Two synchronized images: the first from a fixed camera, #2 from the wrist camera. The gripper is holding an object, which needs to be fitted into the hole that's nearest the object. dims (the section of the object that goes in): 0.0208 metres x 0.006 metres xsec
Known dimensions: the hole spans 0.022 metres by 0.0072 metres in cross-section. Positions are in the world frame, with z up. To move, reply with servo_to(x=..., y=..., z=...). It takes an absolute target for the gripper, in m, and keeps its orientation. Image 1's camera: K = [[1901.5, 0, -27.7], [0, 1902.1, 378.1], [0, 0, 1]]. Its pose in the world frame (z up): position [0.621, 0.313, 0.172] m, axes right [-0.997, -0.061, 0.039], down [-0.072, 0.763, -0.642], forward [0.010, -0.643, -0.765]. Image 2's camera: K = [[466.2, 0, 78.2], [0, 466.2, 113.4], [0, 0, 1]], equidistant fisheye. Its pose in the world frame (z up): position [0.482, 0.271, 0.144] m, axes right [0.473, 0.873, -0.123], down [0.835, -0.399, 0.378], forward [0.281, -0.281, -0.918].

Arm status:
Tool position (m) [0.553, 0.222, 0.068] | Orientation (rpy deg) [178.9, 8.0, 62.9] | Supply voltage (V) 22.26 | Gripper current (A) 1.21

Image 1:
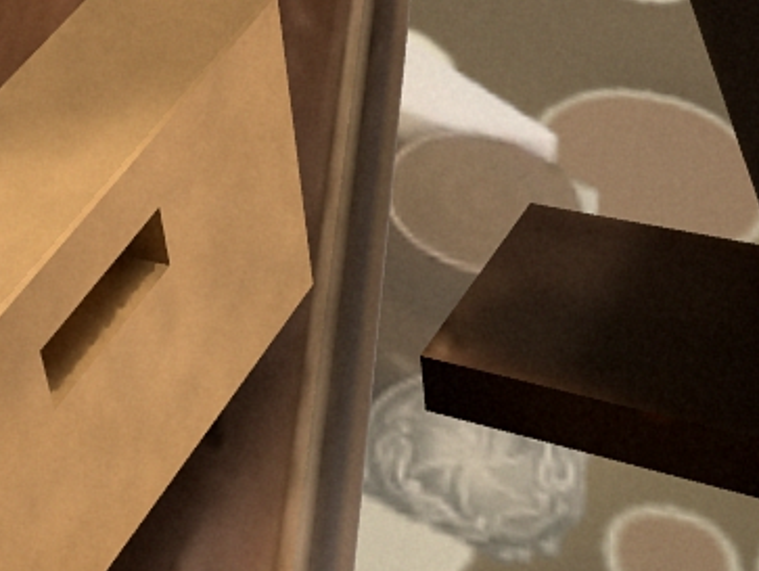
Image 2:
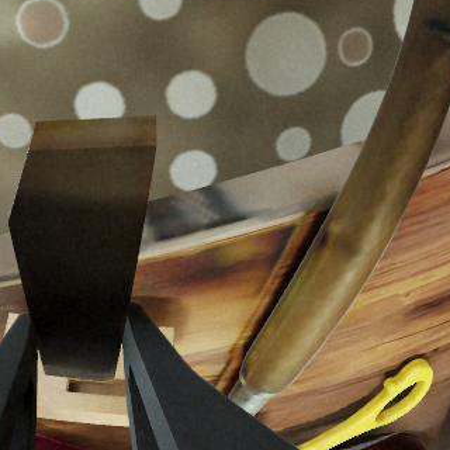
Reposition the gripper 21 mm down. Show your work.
Now at [0.553, 0.222, 0.068]
Move by [0.000, 0.000, -0.021]
x: 0.553 + 0.000 = 0.553
y: 0.222 + 0.000 = 0.222
z: 0.068 - 0.021 = 0.047
So: servo_to(x=0.553, y=0.222, z=0.047)
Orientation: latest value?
[178.9, 8.0, 62.9]
